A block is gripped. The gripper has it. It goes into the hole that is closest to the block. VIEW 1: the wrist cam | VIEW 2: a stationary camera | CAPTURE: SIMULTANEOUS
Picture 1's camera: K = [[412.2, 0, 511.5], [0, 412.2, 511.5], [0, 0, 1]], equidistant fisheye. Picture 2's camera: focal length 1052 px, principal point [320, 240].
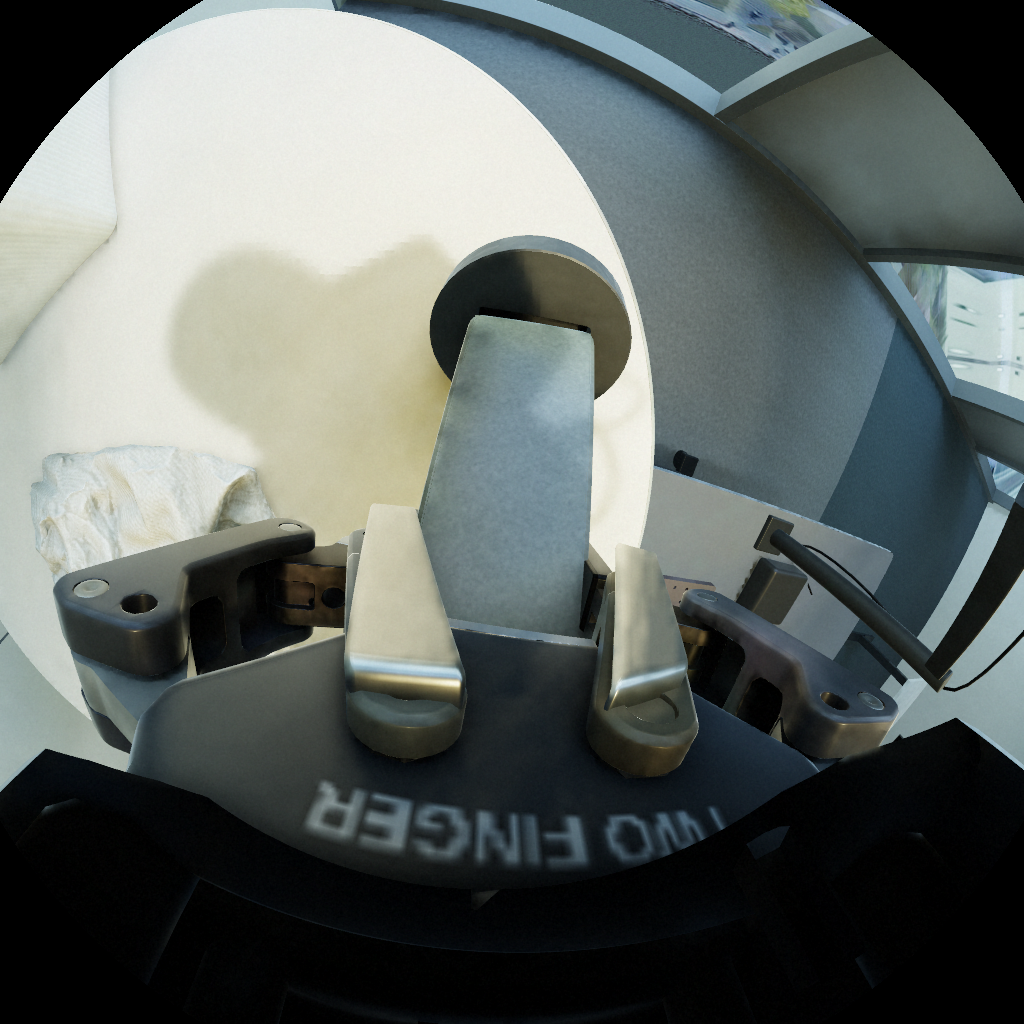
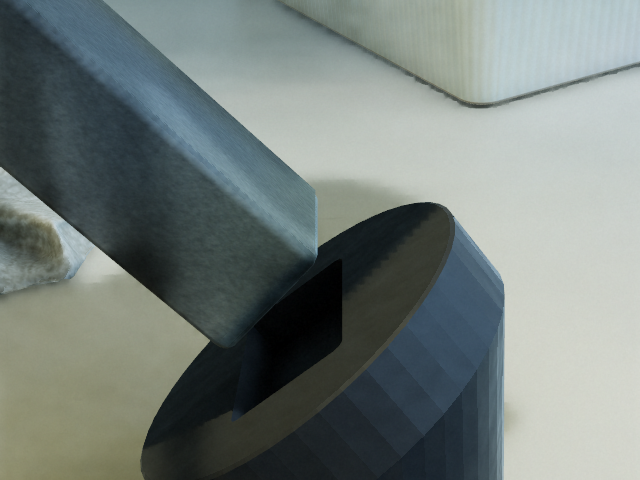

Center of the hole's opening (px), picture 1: [529, 343]
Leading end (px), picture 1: [529, 346]
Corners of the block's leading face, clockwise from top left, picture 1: [477, 312], [591, 331], [575, 378], [475, 361]
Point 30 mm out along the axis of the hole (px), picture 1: [524, 383]
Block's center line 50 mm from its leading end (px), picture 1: [515, 441]
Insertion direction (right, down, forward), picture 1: [0.10, -0.83, 0.55]
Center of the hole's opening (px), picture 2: [290, 333]
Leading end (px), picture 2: [279, 271]
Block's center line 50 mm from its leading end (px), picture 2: [110, 125]
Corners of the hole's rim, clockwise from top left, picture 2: [249, 323], [342, 255], [342, 345], [230, 424]
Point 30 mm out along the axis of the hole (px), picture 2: [207, 239]
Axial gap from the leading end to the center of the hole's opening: 13.8 mm
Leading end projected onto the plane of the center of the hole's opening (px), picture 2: [316, 314]
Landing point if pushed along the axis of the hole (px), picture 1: [531, 329]
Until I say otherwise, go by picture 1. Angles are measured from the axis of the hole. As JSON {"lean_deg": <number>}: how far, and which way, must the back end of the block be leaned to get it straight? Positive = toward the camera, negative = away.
{"lean_deg": 8}
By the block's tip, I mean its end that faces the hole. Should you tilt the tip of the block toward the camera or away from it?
away
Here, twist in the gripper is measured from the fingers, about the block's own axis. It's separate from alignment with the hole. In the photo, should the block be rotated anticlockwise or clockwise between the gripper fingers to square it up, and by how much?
It should be rotated 3° clockwise between the fingers.
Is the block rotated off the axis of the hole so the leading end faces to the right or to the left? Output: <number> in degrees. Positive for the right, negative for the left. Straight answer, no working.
1
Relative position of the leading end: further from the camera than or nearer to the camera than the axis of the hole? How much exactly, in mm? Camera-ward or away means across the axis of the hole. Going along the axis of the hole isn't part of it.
Nearer, 7.8 mm
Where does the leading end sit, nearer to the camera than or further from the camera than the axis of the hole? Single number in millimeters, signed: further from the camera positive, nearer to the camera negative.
-7.8
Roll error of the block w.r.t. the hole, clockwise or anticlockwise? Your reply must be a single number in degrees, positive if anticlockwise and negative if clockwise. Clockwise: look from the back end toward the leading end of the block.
1
